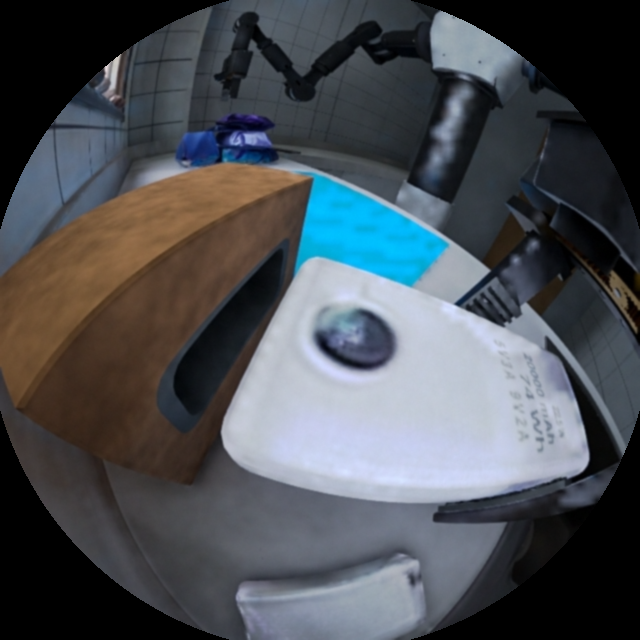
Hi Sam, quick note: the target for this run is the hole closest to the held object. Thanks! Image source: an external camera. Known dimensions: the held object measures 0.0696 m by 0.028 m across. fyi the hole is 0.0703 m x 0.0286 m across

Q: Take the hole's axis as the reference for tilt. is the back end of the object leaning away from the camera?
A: yes
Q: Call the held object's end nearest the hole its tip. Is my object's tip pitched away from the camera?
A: No.
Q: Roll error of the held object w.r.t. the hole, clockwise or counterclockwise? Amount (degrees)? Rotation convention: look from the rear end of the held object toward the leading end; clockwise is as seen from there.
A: counterclockwise, 1.5 degrees
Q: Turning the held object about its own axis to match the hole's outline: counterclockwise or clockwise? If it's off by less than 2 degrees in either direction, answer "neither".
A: neither
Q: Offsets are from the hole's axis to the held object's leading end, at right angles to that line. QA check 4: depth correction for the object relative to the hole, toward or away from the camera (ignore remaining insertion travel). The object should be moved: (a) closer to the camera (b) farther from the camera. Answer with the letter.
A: b
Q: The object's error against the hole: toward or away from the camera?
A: Toward
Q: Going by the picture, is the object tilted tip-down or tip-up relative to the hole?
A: tip-down
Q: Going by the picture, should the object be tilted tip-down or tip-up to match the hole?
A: tip-up
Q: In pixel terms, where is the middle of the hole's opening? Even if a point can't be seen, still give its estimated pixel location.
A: [241, 320]
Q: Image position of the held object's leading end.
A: [267, 341]
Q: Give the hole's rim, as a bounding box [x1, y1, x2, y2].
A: [173, 248, 282, 412]
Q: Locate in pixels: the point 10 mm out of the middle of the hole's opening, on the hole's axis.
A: [267, 330]
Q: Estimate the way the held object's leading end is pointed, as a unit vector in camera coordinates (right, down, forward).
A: [-0.95, -0.30, 0.00]
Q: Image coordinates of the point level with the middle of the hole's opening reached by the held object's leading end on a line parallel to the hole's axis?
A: [227, 324]
